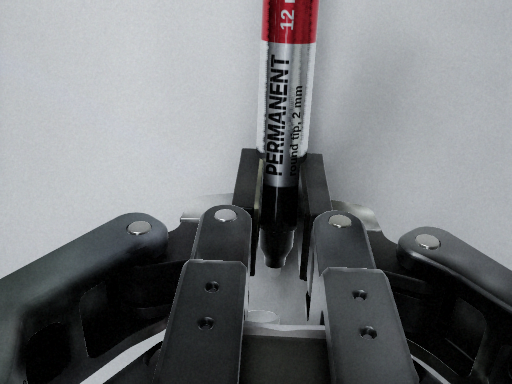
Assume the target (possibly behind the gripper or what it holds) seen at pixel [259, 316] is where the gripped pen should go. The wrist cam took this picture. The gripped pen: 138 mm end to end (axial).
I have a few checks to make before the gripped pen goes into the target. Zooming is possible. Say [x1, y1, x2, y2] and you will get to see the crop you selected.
[170, 190, 350, 370]
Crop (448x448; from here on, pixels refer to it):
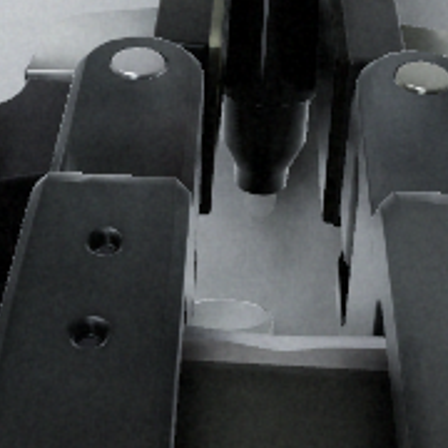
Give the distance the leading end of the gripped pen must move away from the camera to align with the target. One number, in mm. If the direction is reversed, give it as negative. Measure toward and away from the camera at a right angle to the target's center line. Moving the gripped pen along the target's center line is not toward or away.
0
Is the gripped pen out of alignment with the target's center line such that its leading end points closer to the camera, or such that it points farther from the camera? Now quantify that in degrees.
farther, 18°
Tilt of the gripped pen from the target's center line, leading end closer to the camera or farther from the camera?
farther
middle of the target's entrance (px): [223, 314]
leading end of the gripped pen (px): [258, 220]
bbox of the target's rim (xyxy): [181, 300, 266, 329]
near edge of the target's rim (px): [222, 329]
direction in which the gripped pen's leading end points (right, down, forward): [-0.04, 0.92, 0.40]
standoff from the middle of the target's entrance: 13 mm
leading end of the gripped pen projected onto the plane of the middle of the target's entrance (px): [254, 315]
